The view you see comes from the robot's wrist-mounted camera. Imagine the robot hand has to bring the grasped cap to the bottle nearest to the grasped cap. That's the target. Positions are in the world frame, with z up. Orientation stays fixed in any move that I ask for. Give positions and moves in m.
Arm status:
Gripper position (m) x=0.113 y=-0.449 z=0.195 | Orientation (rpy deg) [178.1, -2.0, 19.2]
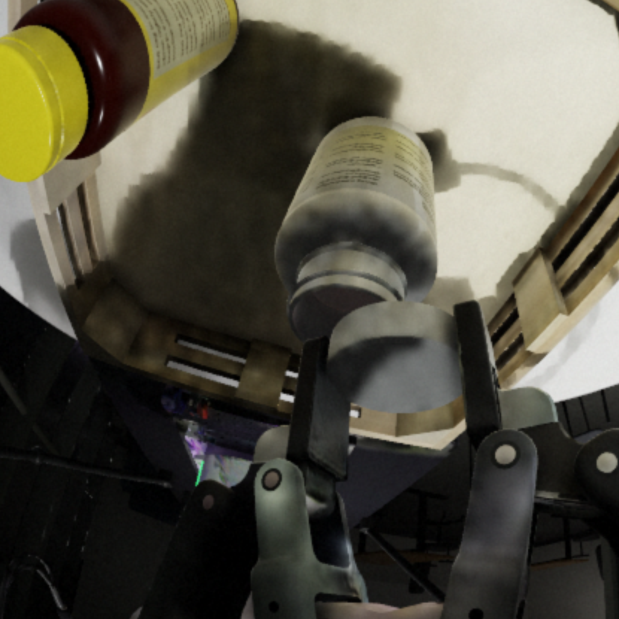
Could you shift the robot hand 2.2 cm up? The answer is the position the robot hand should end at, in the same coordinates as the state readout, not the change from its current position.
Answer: x=0.113 y=-0.449 z=0.217
